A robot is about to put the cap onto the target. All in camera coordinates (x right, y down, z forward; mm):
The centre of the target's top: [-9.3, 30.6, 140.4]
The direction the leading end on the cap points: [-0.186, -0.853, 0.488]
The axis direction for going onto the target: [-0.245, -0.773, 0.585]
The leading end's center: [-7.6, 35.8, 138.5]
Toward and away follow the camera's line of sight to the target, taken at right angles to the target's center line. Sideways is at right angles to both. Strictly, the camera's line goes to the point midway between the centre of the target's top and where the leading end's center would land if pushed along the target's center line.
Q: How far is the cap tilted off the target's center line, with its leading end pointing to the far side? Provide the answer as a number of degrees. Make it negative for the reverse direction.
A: -7
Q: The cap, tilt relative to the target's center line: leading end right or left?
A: right
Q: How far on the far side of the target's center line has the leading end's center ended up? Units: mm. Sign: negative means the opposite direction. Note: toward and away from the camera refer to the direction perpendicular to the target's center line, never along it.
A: +1.6
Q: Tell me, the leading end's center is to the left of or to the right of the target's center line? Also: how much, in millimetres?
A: right, 0.3 mm
